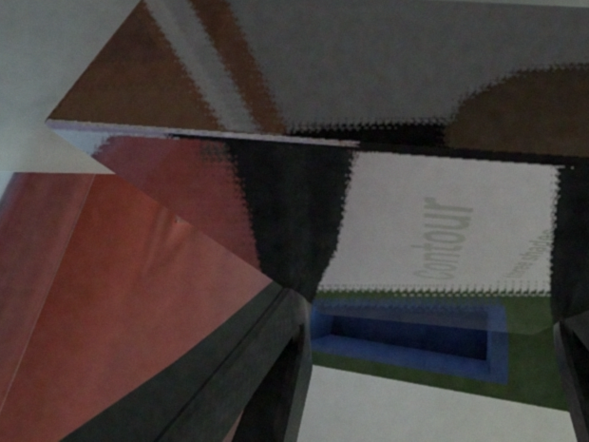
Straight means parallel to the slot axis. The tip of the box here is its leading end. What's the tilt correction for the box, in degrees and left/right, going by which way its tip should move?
6° right
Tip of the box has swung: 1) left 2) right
1
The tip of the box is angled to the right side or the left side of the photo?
It is angled to the left side.
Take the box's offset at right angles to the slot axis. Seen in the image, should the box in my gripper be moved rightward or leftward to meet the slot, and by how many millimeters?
Leftward, 12.0 mm
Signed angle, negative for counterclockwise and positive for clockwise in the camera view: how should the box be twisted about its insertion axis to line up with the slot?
3°
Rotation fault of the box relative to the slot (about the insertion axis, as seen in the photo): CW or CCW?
CCW
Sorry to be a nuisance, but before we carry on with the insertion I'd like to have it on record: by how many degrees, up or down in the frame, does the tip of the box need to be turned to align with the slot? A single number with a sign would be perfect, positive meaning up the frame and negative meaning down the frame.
+10°
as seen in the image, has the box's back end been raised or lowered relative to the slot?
it's been raised.
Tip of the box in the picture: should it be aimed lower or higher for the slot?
higher
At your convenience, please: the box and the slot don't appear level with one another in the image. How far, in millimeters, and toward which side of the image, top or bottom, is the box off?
Toward the top, 10.0 mm
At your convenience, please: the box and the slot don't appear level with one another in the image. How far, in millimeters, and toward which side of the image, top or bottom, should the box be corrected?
Toward the bottom, 10.0 mm
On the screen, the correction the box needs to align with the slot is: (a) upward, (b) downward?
(b) downward
